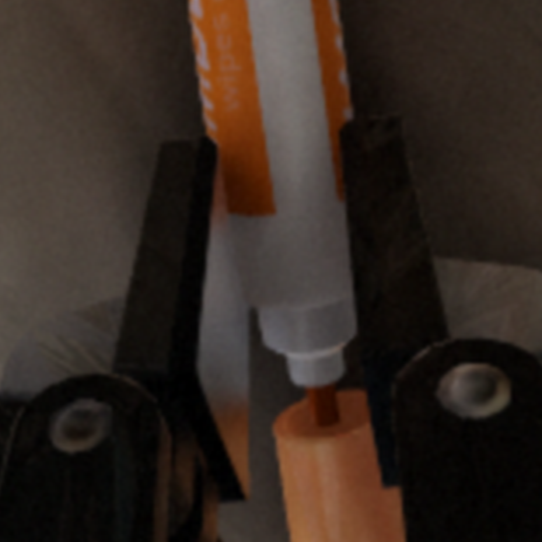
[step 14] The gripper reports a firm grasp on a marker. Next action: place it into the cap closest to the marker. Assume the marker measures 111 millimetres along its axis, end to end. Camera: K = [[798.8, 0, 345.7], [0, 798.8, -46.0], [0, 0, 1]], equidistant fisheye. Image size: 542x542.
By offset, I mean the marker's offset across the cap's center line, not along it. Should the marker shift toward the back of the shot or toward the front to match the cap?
Toward the back

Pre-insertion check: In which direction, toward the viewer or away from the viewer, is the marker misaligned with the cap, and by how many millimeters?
Toward the viewer, 2.9 mm

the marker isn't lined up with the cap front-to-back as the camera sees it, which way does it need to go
back, away from the camera

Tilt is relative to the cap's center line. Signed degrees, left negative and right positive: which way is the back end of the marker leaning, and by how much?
+4°

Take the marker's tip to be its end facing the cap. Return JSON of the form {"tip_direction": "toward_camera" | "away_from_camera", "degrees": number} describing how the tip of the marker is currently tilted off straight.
{"tip_direction": "away_from_camera", "degrees": 4}

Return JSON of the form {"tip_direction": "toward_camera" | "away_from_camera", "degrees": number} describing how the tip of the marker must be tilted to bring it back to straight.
{"tip_direction": "toward_camera", "degrees": 4}

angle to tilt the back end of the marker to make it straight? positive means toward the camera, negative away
-4°

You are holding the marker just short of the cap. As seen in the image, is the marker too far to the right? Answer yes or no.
No

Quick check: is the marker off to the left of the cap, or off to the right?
It's off to the left.

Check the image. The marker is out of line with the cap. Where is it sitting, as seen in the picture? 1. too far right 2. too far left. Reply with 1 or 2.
2
